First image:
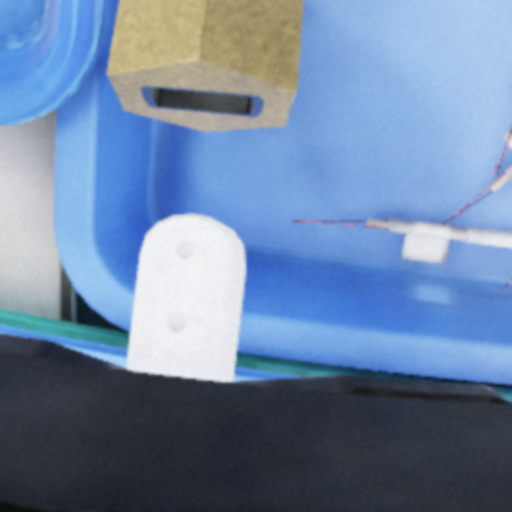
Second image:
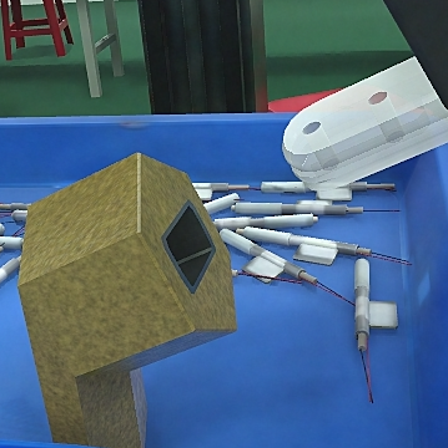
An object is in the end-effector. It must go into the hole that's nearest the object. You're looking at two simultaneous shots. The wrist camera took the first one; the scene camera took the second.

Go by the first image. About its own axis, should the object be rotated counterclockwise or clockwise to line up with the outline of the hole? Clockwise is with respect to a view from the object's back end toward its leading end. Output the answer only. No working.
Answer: clockwise
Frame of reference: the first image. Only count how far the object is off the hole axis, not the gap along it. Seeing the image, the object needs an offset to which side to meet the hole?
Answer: The left
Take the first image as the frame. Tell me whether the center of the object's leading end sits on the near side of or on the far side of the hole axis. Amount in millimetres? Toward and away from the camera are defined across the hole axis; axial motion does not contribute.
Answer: 8 mm to the near side
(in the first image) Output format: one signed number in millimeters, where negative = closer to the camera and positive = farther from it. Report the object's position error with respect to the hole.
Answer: -8
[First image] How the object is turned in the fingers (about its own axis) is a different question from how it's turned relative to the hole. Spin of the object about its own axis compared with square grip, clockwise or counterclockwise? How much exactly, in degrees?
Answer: 22.8 degrees counterclockwise
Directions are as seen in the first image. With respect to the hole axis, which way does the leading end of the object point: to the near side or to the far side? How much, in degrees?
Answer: 0.4 degrees to the near side
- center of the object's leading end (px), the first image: [198, 216]
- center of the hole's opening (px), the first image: [202, 101]
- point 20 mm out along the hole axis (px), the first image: [192, 186]
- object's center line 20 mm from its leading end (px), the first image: [187, 313]
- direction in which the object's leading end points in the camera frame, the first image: [0.11, -0.99, 0.10]
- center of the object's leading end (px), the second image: [289, 160]
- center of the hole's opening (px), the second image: [190, 244]
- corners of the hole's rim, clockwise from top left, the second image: [189, 204], [213, 247], [191, 289], [164, 240]
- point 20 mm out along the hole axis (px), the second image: [270, 210]
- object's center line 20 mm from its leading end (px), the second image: [377, 121]
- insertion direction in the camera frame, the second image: [-0.87, 0.36, 0.33]
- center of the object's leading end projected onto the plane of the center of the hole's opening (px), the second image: [177, 210]
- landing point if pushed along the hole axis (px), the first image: [212, 90]
